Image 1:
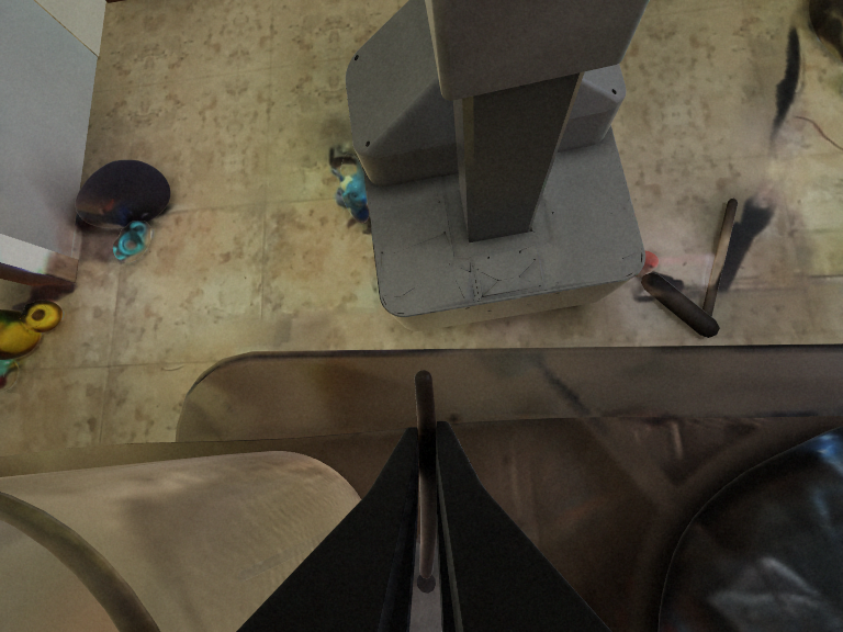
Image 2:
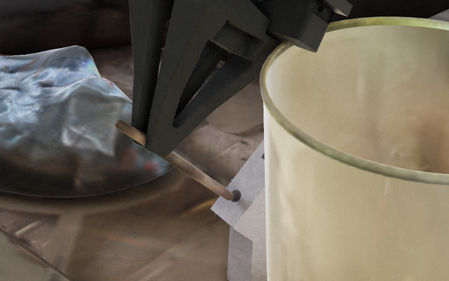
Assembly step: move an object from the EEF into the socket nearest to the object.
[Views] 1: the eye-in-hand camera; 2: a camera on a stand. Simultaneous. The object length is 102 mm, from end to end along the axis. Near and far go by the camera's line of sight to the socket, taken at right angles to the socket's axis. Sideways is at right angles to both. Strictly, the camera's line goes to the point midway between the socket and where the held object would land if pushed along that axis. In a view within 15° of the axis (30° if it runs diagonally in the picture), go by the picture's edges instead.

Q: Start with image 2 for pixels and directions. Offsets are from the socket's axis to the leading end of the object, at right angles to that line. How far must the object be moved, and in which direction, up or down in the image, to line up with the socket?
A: 2 mm up
